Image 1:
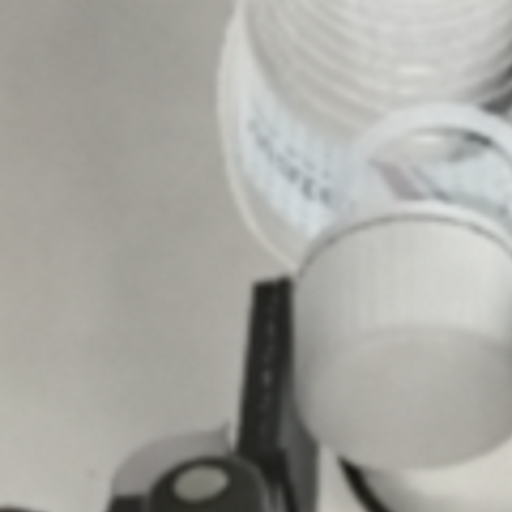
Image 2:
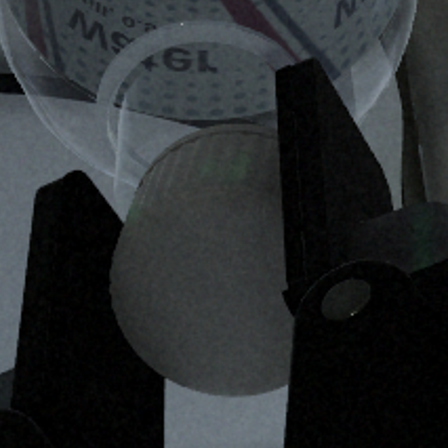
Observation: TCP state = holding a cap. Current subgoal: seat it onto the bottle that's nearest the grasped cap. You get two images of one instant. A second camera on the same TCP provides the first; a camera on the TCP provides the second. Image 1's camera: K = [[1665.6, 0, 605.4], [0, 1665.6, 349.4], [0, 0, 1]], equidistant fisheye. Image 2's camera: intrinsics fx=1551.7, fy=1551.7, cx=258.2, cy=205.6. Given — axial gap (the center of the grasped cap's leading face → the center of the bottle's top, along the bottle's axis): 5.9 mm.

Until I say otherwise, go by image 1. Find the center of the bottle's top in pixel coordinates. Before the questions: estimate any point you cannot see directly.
(446, 271)

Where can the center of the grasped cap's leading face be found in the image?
(410, 283)

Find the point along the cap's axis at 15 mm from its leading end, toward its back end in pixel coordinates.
(415, 382)

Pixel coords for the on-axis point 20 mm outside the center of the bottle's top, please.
(454, 360)

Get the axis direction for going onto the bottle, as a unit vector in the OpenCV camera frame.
[-0.12, -0.53, 0.84]

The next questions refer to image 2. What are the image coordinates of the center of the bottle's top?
(202, 196)

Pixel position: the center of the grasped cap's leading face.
(242, 228)

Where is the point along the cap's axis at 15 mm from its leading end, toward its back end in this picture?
(229, 284)

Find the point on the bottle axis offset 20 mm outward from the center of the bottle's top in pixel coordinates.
(203, 309)

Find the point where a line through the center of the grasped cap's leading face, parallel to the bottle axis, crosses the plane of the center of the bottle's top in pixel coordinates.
(241, 197)

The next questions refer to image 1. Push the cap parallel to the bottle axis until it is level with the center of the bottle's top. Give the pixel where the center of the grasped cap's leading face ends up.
(409, 259)

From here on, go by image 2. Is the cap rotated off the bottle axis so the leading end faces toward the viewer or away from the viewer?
away

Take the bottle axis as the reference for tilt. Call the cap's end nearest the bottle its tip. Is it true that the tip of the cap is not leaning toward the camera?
Yes

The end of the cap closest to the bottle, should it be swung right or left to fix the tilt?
It should be swung left.

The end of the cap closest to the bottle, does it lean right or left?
It leans right.

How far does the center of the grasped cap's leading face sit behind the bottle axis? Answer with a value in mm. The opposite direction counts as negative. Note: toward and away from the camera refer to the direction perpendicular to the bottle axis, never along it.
0.2
